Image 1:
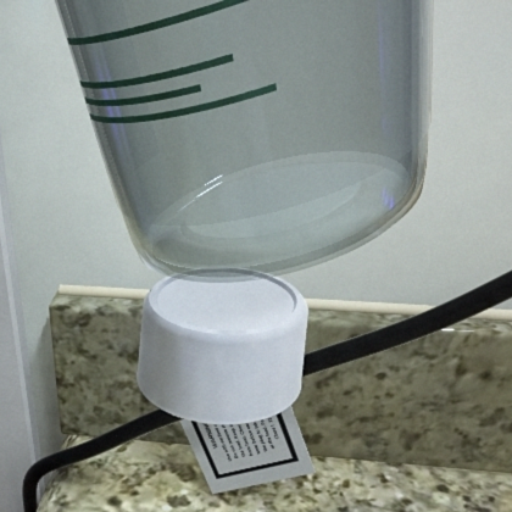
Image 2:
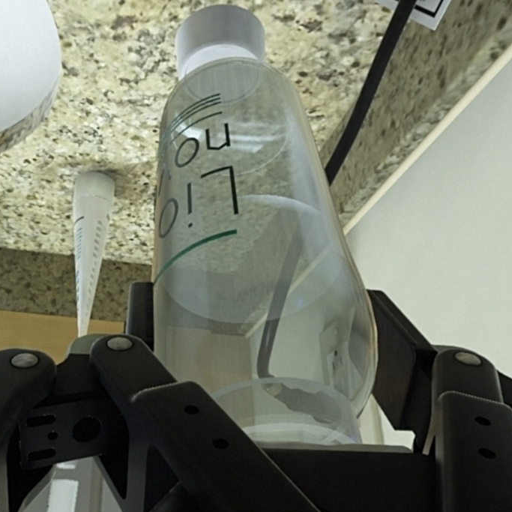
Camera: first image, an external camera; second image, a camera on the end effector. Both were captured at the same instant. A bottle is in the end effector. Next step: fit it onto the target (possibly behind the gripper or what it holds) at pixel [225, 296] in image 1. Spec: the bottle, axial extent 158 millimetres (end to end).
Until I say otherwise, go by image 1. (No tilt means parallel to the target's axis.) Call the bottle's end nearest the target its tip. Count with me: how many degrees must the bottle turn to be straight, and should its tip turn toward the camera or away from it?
3 degrees, toward the camera.
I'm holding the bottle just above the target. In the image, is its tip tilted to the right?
Yes
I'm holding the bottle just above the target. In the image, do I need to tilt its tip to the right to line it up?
No
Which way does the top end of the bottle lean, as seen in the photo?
Left
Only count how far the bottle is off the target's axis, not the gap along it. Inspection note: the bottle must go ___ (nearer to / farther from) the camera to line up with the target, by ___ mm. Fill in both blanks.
Nearer to, 6.0 mm
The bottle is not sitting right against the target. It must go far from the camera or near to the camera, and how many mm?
Near to the camera, by 6.0 mm.
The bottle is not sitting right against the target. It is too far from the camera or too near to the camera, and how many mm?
Too far from the camera, by 6.0 mm.
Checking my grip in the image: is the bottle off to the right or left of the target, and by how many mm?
Right, 7.5 mm
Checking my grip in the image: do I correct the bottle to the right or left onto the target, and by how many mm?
Left, 7.5 mm
